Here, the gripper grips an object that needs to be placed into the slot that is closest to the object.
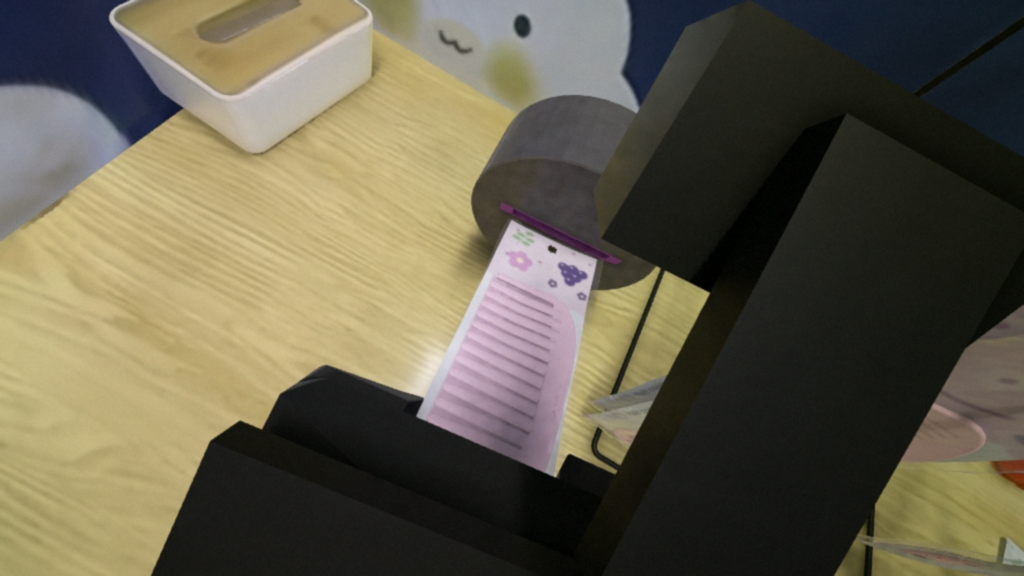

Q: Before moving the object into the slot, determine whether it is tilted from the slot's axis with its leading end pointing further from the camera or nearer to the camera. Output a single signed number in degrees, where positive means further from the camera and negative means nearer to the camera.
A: 19
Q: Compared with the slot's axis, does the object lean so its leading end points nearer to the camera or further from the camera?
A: further
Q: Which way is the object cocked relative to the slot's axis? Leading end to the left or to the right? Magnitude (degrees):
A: 3° left
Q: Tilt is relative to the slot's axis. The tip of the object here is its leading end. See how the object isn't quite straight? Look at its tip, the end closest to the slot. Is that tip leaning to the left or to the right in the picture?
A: Left
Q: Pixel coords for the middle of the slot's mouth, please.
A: (560, 235)
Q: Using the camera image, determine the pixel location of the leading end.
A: (556, 238)
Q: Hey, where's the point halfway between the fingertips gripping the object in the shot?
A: (489, 441)
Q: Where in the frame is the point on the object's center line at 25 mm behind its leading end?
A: (548, 263)
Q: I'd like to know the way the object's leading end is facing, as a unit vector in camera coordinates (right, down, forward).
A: [0.25, -0.66, 0.71]
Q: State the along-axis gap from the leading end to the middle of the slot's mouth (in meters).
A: 0.003
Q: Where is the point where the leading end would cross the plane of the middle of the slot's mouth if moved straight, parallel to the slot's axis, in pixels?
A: (557, 234)
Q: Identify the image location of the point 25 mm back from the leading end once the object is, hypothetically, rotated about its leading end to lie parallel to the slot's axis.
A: (542, 271)
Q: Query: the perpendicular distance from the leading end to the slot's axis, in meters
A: 0.002
